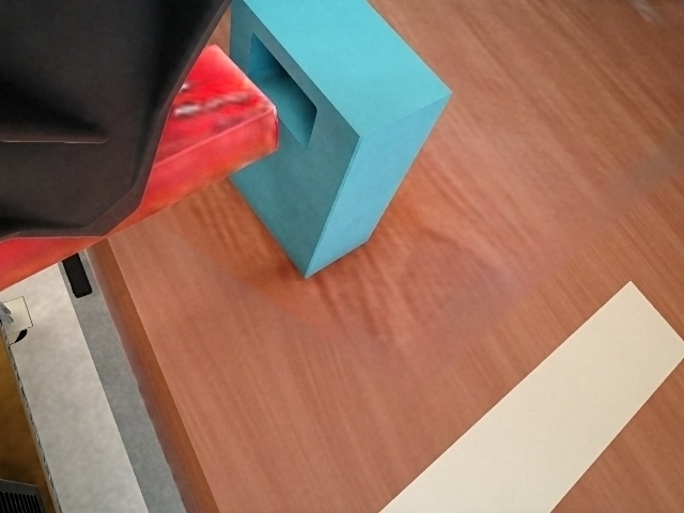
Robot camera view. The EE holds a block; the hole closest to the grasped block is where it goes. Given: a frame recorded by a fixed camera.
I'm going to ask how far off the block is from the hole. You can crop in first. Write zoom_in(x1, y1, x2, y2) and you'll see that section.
zoom_in(100, 0, 330, 230)
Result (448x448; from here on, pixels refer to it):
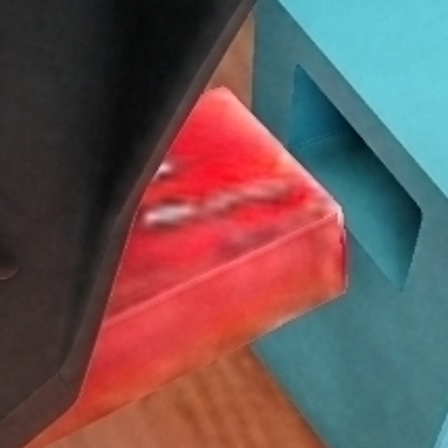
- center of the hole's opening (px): [350, 181]
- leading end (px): [289, 188]
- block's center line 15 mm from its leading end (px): [187, 234]
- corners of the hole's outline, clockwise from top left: [295, 59], [424, 212], [402, 295], [287, 154]
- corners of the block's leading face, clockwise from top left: [226, 79], [348, 205], [351, 294], [240, 174]
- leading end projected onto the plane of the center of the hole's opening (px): [345, 166]
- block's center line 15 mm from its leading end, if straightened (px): [187, 229]
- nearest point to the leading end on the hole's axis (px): [295, 203]

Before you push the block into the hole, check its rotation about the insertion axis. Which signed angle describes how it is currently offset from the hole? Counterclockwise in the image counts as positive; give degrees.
+8°

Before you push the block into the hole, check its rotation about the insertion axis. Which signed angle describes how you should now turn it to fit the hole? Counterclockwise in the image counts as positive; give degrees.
-8°

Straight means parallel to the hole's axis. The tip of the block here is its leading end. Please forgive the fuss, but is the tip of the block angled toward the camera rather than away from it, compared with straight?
Yes

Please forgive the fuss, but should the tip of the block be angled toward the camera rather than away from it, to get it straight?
No

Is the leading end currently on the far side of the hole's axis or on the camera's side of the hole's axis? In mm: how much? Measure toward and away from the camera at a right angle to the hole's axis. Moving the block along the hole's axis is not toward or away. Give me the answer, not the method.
0.0 mm
